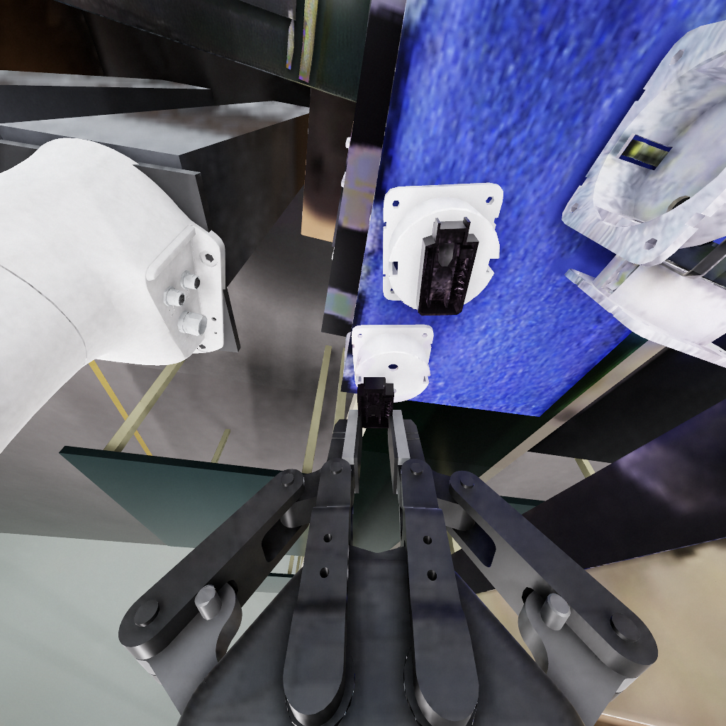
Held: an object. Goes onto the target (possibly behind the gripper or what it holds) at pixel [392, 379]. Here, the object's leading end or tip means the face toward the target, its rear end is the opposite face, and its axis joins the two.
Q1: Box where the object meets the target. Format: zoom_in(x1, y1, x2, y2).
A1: zoom_in(280, 220, 490, 430)
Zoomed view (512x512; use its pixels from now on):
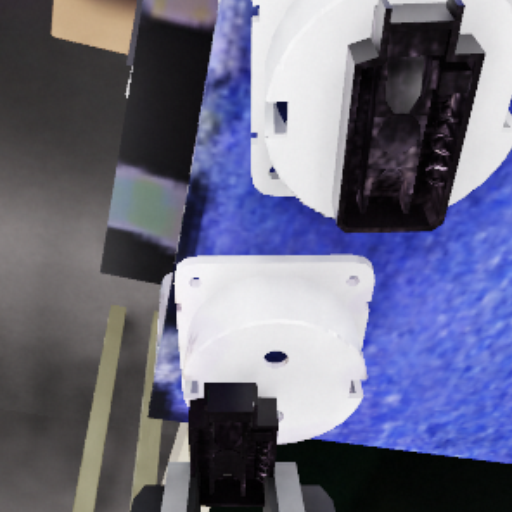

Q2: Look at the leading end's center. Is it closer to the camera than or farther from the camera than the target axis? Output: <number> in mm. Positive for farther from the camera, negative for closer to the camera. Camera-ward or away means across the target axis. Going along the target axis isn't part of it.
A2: 0.5

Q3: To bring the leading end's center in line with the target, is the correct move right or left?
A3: right

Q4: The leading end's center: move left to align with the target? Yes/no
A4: no

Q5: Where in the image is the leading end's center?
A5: [232, 434]

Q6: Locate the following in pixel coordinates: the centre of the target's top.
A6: [273, 389]

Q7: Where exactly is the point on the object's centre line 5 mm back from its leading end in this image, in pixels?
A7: [232, 453]

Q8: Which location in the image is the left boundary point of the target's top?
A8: [181, 392]

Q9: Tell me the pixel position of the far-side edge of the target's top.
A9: [274, 445]

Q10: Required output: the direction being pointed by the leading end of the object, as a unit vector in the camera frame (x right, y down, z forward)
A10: [0.03, -0.71, 0.71]

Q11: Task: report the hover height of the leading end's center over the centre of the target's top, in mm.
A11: 12.2 mm

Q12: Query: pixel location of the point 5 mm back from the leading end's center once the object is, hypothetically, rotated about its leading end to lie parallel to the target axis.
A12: [232, 453]

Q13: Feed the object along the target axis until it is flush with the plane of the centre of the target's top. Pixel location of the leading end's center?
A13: [231, 392]
